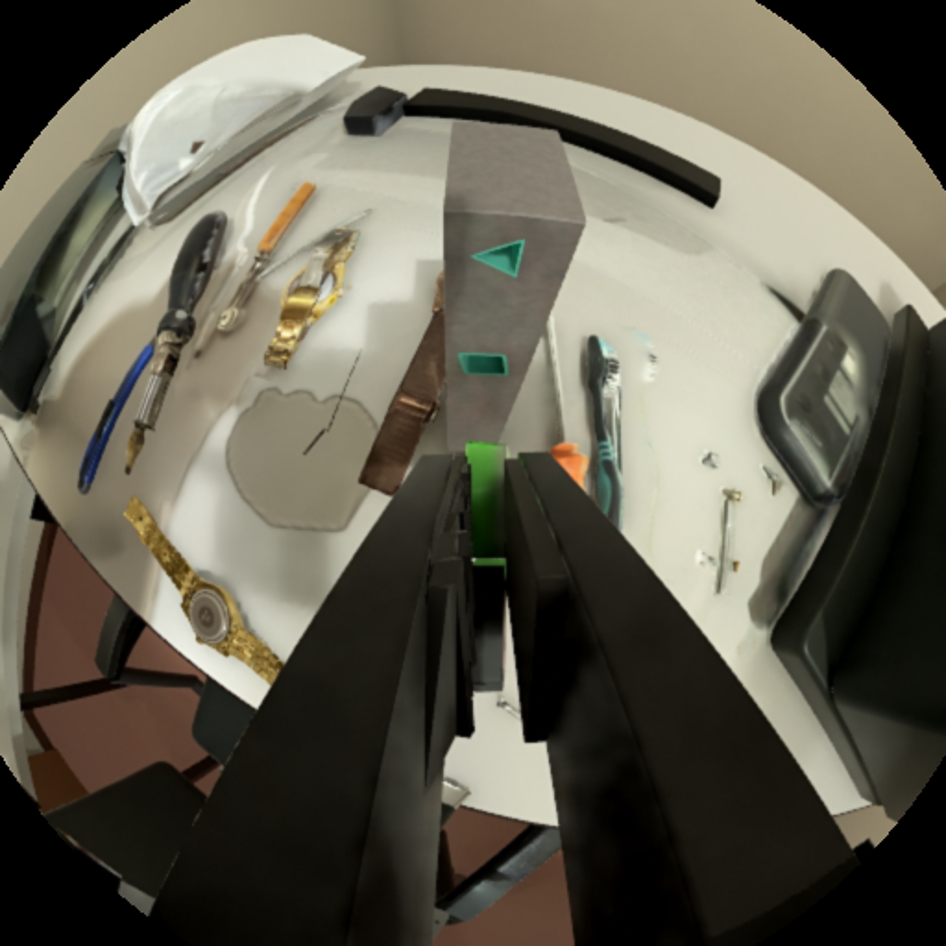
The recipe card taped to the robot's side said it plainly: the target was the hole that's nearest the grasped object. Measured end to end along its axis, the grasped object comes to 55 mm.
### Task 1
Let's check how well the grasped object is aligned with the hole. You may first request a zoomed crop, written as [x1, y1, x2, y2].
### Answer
[260, 210, 670, 620]
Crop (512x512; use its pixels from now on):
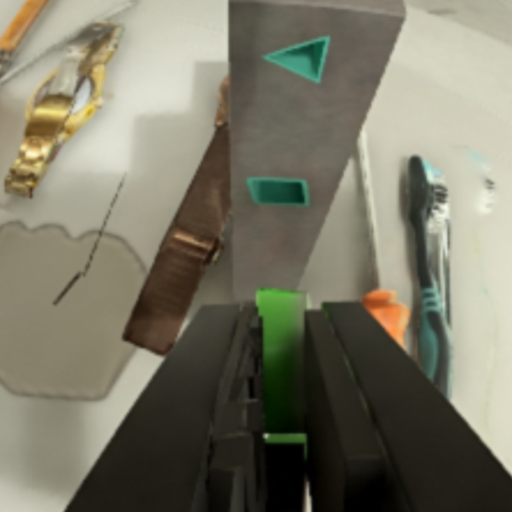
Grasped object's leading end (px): (284, 292)
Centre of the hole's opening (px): (279, 192)
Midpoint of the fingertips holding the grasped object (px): (282, 385)
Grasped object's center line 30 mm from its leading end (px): (283, 460)
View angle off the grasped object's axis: 73°
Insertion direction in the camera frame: [0.01, -0.98, 0.22]
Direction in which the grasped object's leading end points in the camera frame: [0.01, -0.98, 0.22]
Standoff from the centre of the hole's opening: 24.2 mm
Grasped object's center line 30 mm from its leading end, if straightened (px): (284, 460)
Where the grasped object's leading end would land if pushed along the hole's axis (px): (283, 175)

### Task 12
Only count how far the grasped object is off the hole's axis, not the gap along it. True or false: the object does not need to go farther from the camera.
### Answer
False

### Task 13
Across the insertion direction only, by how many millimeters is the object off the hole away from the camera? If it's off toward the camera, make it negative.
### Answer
-6.9 mm
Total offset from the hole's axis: 7.0 mm
